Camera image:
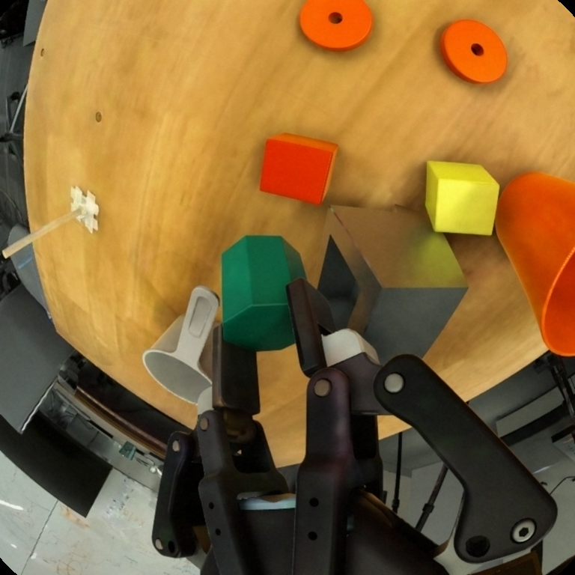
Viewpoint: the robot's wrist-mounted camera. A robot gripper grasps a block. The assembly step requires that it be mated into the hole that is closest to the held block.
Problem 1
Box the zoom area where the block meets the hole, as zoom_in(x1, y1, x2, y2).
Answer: zoom_in(220, 230, 450, 460)
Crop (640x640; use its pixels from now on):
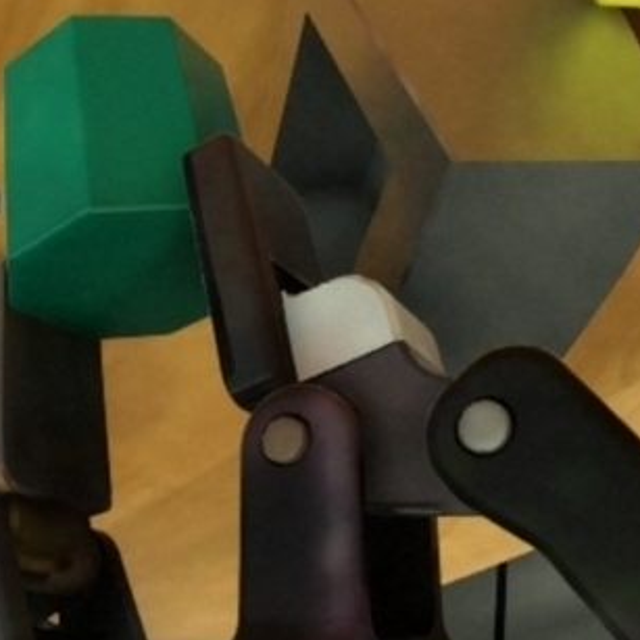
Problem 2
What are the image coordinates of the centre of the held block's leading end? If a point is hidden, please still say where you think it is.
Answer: (234,177)
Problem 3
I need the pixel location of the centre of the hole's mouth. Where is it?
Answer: (314,180)
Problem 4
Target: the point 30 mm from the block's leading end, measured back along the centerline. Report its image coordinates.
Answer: (50,182)
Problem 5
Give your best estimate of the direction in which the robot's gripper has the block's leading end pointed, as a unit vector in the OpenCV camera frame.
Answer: [0.97, -0.02, 0.24]
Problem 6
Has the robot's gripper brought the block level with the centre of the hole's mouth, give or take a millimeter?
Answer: No
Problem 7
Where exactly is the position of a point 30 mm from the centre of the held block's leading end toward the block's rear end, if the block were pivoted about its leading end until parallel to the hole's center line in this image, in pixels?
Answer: (50,178)
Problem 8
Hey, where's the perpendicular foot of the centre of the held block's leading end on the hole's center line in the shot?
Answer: (238,181)
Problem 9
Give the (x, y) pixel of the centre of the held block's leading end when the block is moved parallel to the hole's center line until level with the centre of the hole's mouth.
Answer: (309,176)
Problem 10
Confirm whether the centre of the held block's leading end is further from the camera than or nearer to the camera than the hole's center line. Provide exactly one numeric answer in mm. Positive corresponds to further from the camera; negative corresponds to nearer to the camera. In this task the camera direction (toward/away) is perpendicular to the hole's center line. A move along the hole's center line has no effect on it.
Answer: 2
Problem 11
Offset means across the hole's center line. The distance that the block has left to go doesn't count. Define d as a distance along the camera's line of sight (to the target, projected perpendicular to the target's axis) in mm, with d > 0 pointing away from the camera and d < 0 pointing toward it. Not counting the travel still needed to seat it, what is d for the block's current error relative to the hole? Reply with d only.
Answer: 2
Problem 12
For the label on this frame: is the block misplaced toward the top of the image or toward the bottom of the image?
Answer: Top
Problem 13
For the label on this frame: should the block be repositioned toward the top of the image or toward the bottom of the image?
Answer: Bottom
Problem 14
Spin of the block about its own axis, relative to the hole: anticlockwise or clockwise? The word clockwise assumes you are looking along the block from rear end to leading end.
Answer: Clockwise
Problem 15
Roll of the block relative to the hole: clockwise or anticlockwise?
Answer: Clockwise
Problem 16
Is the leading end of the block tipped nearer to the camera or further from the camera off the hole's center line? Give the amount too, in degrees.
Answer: Further, 3°
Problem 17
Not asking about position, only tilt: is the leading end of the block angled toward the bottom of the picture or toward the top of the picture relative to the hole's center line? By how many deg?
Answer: Up, 1°
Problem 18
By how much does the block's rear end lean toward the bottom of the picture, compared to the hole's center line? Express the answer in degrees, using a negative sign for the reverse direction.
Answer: 1
